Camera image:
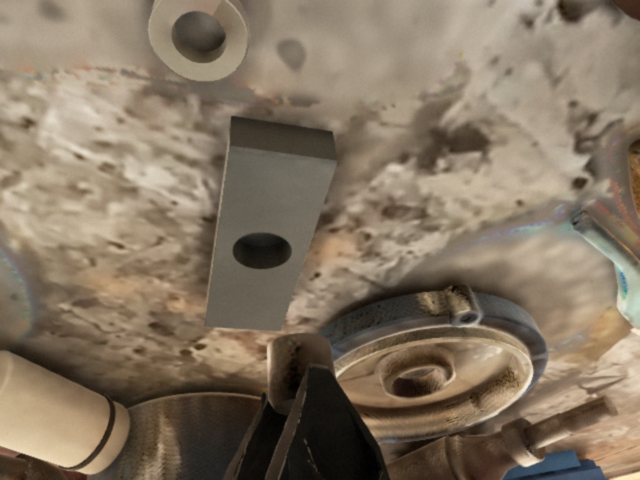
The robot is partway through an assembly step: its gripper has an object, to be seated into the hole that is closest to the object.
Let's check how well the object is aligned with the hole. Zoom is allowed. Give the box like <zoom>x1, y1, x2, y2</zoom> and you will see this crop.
<zoom>170, 180, 430, 440</zoom>
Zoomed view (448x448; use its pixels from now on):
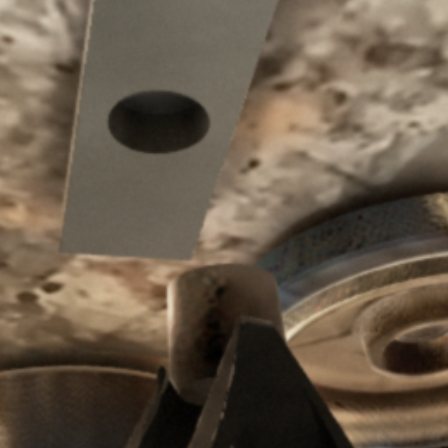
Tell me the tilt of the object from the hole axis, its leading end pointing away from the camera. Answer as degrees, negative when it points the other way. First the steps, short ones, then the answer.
If it were straight, the object would be seen about 59° from end-on
It's seen about 65° from end-on
Its tail end leans 65 - 59 = 6° further from the camera, so its leading end points nearer to the camera
Final answer: -6
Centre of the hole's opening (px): (159, 123)
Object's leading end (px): (222, 287)
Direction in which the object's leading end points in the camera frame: [-0.09, -0.80, 0.60]
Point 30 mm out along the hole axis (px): (160, 264)
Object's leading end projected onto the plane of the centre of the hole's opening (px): (211, 121)
